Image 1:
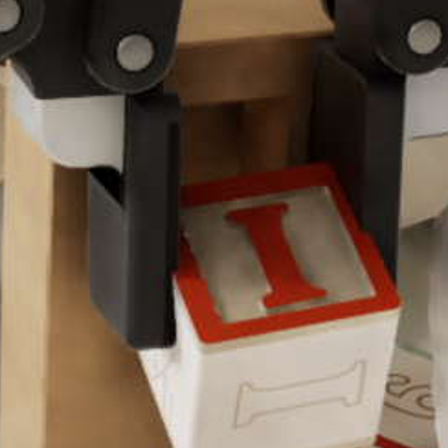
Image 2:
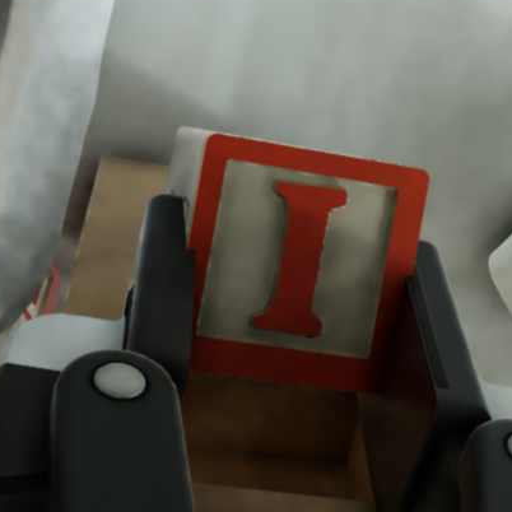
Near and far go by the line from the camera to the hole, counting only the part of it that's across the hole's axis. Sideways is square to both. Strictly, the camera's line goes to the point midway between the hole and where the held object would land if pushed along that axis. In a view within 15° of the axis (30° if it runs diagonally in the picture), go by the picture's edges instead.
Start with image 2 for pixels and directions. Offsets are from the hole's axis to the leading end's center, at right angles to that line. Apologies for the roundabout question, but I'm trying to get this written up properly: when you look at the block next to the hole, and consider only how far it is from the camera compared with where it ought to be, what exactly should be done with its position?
Move it closer to the camera

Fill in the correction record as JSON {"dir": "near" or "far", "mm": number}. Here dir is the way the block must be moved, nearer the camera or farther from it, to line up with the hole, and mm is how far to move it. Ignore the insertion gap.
{"dir": "near", "mm": 4.5}

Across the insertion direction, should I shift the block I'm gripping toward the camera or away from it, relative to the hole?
I should shift it toward the camera.

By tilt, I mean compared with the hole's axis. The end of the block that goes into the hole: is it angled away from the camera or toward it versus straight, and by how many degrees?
Toward the camera, 18°

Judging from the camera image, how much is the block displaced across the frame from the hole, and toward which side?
5.1 mm toward the left

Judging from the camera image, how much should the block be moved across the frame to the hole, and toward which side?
5.1 mm toward the right
